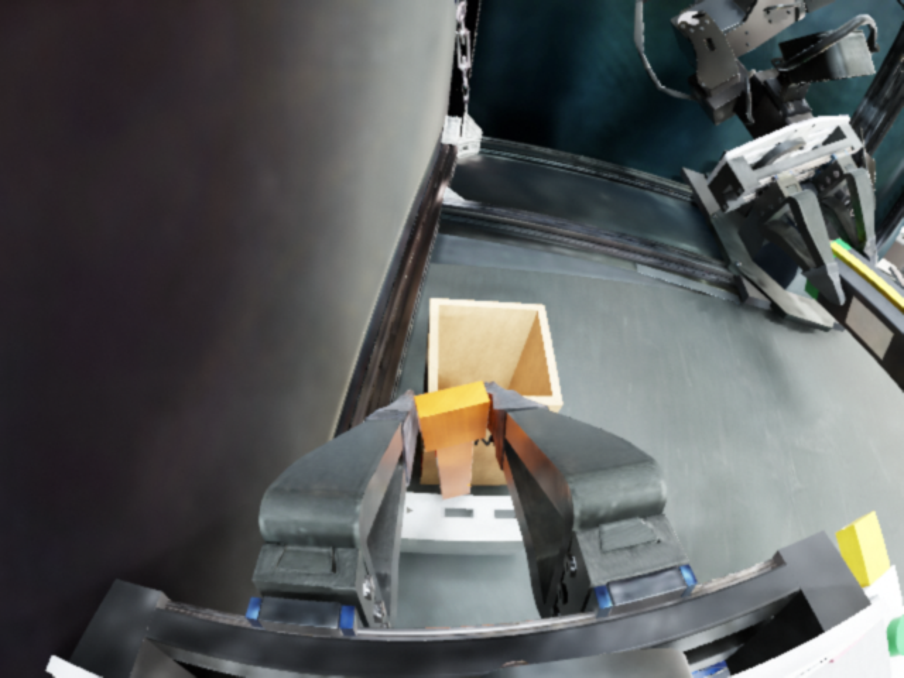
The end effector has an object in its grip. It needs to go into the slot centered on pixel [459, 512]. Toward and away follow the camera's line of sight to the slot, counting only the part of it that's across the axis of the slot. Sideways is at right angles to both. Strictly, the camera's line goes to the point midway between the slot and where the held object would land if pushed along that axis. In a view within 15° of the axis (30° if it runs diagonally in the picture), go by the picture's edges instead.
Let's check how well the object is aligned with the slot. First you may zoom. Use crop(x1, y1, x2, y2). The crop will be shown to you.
crop(410, 410, 560, 560)
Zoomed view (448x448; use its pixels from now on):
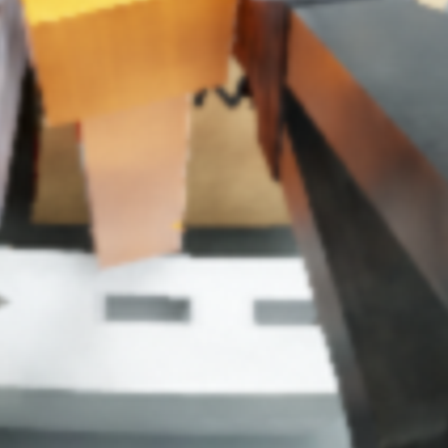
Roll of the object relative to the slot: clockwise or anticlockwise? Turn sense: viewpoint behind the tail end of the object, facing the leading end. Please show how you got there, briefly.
Across its leading end, its midline runs from (96, 260) to (178, 239)
Matched to the slot, that would run from (95, 249) to (180, 250)
So it's rolled about 16° anticlockwise
Answer: anticlockwise
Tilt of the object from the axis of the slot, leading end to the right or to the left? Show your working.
Leading end at (137, 249)
50 mm back along its center line: (132, 135)
If it were straight, that would be at (176, 141)
The difference has a component of 42.7 px to the left
At about 7.62 px/mm, that's 42.7 / 7.62 = 5.6 mm
Its tail end leans asin(5.6 / 50) = 6° that way, so its leading end points to the right
Answer: right
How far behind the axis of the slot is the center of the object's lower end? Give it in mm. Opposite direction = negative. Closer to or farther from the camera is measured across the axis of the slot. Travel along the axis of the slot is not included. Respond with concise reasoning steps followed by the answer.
Leading end at (137, 249), slot at (148, 309)
Gap along the axis ≈ 3.7 mm
Pushed straight in, it lands at (135, 256)
Its miss has a component of 45.0 px away from the viewer
Scale that way ≈ 5.61 px/mm
Offset = 45.0 / 5.61 = 8.0 mm
Answer: 8.0
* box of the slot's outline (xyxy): [103, 294, 192, 324]
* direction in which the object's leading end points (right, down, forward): [0.02, 0.62, 0.78]
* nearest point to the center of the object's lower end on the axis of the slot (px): (150, 303)
